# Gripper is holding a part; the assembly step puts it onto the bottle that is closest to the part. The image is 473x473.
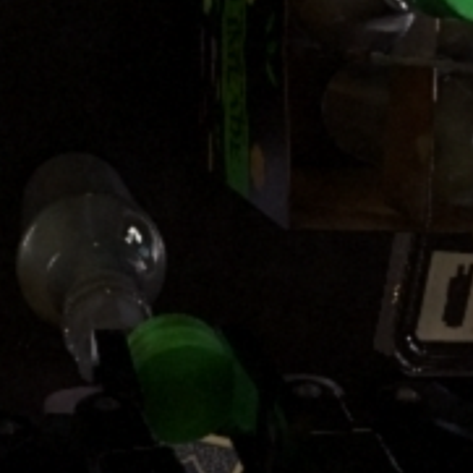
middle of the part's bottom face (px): (170, 361)
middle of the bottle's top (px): (115, 354)
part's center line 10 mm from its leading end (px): (177, 381)
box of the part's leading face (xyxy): [117, 313, 221, 407]
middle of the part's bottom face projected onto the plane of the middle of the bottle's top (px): (164, 348)
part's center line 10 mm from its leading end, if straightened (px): (178, 381)
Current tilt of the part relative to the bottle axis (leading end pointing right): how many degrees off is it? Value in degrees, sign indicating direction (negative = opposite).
0
